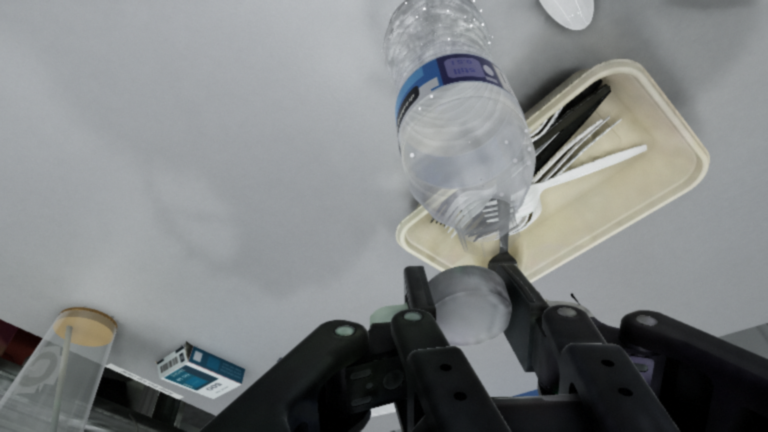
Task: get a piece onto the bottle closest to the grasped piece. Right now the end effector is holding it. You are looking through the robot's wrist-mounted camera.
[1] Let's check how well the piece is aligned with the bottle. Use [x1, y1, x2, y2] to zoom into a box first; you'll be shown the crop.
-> [360, 160, 560, 360]
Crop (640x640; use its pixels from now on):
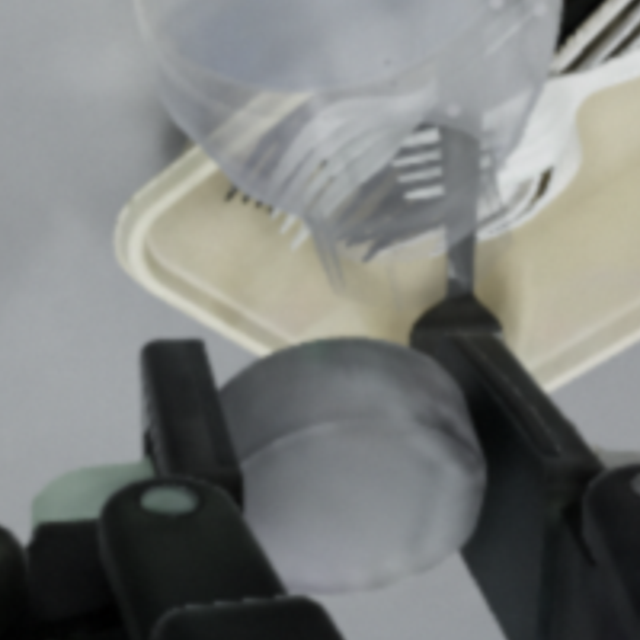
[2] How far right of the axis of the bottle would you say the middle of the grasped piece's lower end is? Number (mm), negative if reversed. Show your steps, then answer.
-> Leading end at (329, 427), bottle at (414, 247)
Gap along the axis ≈ 25.0 mm
Pushed straight on, it lands at (295, 261)
Its miss has a component of 118.7 px left
Scale that way ≈ 8.29 px/mm
Offset = 118.7 / 8.29 = 14.3 mm
=> -14.3
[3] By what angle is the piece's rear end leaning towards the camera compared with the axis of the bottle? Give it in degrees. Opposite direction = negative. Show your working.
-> If it were straight, the piece would be seen about 55° from end-on
It's seen about 50° from end-on
Its rear end leans 55 - 50 = 5° towards the camera, so its leading end points away from the camera
=> 5
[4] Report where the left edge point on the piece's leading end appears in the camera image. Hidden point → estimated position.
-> (199, 456)
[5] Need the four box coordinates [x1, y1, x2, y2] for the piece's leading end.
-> [196, 332, 464, 512]
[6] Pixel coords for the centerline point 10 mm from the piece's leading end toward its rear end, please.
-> (346, 499)
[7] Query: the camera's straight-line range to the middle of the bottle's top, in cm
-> 18.3 cm
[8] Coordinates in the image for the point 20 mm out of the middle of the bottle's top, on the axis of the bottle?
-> (451, 376)
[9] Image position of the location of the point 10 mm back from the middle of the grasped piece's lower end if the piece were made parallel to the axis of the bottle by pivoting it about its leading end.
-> (345, 504)
